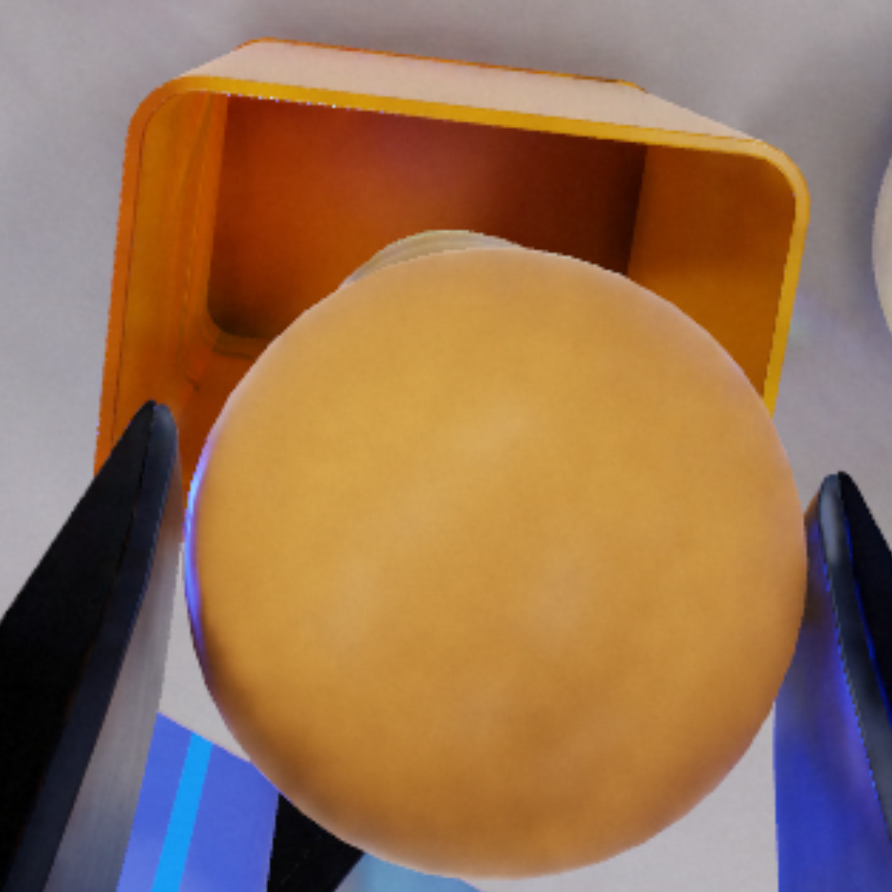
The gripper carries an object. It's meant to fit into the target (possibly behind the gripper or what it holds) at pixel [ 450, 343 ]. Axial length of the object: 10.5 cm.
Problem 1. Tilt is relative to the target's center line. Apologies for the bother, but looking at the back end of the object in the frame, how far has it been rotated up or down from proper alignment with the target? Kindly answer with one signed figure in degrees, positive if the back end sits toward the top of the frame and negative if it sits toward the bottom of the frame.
+3°
